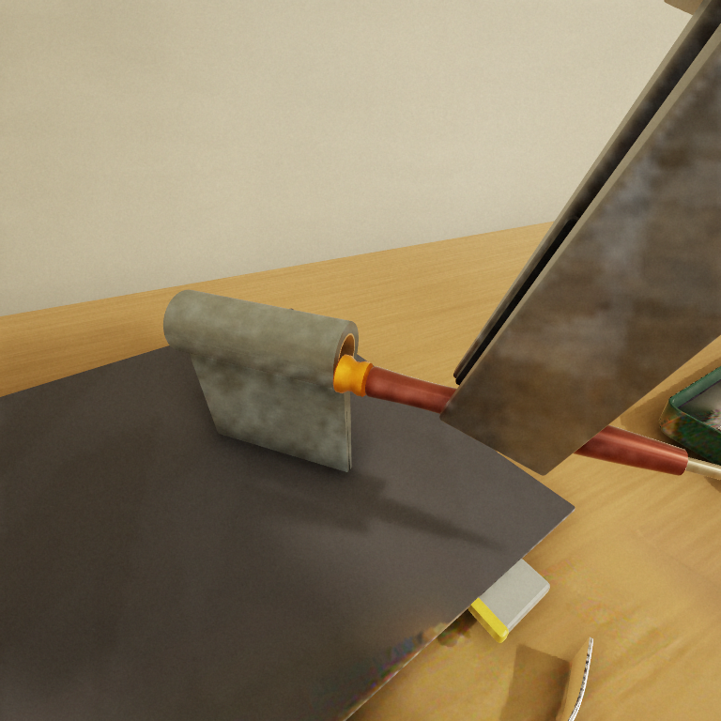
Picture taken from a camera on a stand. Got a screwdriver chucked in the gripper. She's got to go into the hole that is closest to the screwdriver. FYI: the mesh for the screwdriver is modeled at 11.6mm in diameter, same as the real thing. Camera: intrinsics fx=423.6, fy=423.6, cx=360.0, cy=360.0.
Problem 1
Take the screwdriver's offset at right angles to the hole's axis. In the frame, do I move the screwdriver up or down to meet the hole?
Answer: up
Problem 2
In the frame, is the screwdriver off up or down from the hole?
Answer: down
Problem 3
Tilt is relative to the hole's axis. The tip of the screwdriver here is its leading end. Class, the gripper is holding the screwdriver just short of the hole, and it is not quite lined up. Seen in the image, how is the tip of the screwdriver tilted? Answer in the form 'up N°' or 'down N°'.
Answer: up 2°
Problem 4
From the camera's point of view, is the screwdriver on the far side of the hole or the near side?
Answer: The near side
